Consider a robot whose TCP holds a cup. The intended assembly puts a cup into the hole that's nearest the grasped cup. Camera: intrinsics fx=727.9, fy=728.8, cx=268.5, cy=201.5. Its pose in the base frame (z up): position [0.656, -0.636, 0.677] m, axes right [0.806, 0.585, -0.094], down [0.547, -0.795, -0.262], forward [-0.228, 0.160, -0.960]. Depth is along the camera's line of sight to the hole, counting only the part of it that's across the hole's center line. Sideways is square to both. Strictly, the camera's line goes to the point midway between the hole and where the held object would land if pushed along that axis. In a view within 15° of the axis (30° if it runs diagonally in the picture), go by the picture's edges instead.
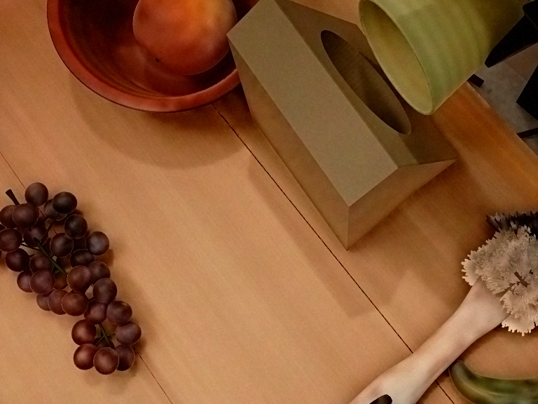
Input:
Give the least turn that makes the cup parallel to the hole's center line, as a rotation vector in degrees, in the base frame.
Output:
[25, -11, 0]
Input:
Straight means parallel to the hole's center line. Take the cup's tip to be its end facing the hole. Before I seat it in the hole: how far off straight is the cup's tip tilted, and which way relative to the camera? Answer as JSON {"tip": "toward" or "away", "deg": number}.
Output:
{"tip": "toward", "deg": 26}
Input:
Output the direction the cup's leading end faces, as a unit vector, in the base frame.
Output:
[-0.39, -0.92, -0.04]
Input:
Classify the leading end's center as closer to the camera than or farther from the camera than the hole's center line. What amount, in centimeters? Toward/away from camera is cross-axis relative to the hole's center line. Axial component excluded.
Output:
Hard to tell from this view: probably between 0.3 cm closer and 0.9 cm farther. I'd look again from closer, or from another side.
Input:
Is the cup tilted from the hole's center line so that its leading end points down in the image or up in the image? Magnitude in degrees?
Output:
up, 9°
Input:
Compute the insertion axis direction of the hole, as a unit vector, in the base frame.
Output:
[-0.34, -0.81, -0.49]
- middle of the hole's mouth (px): [367, 81]
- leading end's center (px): [394, 57]
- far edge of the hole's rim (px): [377, 72]
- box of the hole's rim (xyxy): [320, 30, 411, 134]
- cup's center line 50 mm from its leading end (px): [466, 13]
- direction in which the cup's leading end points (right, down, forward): [-0.85, 0.53, -0.02]
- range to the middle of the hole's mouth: 44.7 cm
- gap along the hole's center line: 2.1 cm
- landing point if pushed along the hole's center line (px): [366, 81]
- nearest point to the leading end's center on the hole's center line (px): [394, 57]
